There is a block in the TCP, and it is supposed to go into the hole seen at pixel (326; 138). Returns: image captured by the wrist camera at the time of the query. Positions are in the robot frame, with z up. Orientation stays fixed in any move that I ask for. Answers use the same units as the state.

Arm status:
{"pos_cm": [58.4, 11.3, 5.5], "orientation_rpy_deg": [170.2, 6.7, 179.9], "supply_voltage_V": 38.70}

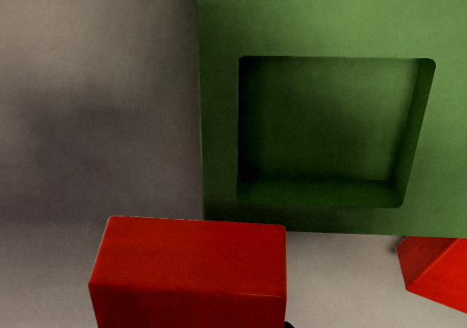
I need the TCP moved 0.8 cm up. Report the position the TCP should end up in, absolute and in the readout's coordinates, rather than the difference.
[58.4, 11.3, 6.3]
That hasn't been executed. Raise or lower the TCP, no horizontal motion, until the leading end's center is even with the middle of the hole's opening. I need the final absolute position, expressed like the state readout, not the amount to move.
[58.4, 11.3, 3.8]
